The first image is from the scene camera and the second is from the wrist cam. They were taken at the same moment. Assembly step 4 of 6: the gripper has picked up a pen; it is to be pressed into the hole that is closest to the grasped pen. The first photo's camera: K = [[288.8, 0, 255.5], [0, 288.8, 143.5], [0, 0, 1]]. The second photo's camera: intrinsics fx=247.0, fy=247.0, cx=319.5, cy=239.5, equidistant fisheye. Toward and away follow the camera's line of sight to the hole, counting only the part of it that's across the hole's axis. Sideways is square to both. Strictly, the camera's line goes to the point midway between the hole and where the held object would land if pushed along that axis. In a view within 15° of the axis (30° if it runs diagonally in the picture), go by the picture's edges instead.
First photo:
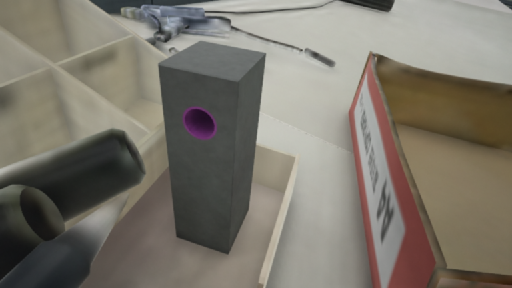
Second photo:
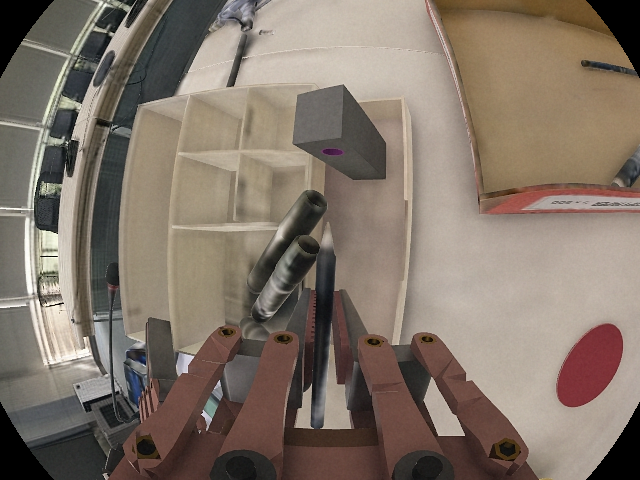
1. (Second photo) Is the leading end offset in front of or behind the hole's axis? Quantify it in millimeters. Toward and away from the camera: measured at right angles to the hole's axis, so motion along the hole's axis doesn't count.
2.8 mm in front
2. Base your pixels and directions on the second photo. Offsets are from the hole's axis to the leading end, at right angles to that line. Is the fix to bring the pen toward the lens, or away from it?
Away from the lens, 2.8 mm.
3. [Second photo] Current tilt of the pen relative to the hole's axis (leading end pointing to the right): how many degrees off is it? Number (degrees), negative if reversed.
-1
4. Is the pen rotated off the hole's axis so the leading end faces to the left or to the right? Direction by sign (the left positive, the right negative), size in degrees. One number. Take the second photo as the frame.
1
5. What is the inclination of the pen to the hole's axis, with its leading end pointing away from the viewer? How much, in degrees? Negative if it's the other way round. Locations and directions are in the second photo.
-1
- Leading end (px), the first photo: (127, 193)
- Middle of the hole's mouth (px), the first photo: (199, 123)
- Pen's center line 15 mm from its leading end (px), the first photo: (79, 245)
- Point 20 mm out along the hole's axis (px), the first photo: (169, 154)
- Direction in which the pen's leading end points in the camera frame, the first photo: [0.30, -0.55, 0.78]
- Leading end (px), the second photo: (328, 221)
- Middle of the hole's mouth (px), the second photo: (332, 152)
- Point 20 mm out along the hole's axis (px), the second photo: (330, 185)
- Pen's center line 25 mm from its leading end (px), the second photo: (325, 267)
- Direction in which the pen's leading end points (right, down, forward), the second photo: [0.05, -1.00, -0.06]
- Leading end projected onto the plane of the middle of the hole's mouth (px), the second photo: (332, 150)
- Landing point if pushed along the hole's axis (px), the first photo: (202, 117)
